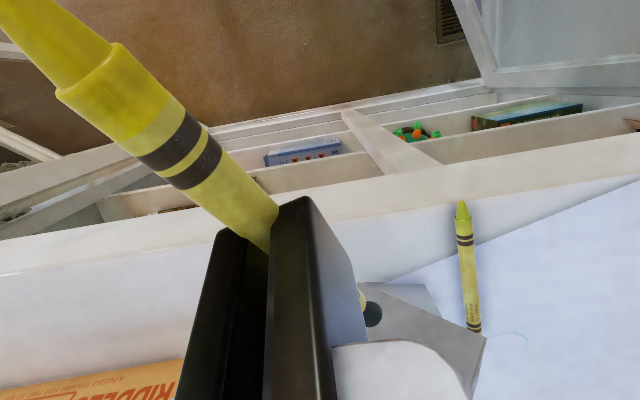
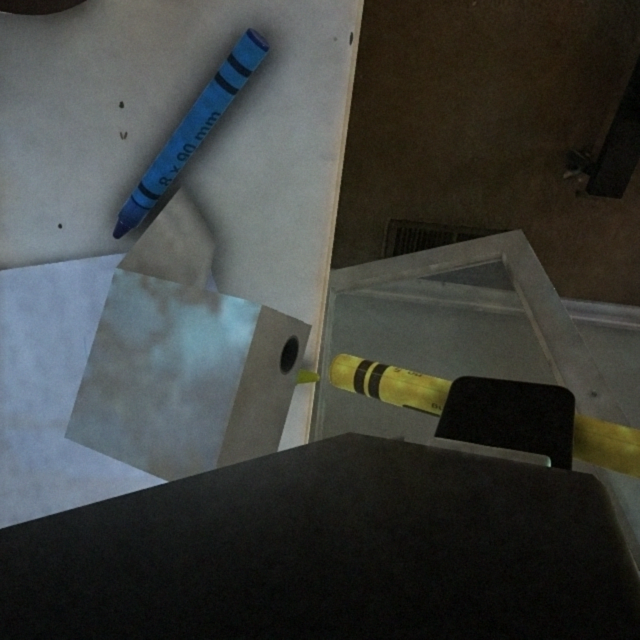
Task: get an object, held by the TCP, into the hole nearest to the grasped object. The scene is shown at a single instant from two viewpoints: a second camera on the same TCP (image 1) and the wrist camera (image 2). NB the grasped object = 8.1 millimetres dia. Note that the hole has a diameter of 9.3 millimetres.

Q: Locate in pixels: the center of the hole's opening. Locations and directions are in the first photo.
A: x=368, y=313

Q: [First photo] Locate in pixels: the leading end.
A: x=353, y=303

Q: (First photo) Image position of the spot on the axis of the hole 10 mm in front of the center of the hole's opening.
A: x=363, y=299

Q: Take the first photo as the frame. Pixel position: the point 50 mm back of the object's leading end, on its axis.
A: x=265, y=225

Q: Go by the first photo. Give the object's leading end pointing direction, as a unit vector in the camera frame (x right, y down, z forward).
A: [0.40, 0.53, 0.75]

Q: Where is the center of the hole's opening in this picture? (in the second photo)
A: x=289, y=355

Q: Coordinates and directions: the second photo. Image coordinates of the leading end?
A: x=337, y=369

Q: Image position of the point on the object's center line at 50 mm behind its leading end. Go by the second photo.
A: x=556, y=431

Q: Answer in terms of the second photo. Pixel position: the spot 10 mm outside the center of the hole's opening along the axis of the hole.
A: x=324, y=364

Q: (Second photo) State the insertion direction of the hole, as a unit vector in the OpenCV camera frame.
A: [-0.90, -0.22, 0.37]

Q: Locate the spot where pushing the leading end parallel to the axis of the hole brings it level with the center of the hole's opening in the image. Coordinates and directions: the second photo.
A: x=282, y=353

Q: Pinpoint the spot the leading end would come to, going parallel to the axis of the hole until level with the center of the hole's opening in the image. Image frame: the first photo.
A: x=363, y=325

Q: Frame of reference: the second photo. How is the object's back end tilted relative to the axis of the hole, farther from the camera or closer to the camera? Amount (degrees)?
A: closer, 13 deg

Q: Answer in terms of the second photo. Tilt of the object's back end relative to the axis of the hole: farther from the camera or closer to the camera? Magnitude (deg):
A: closer, 13 deg

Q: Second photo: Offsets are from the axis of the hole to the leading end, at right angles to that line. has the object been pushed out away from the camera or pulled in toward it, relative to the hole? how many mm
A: pulled in toward the camera, 4.4 mm

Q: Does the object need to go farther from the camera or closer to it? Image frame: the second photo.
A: Farther from the camera, by 4.4 mm.
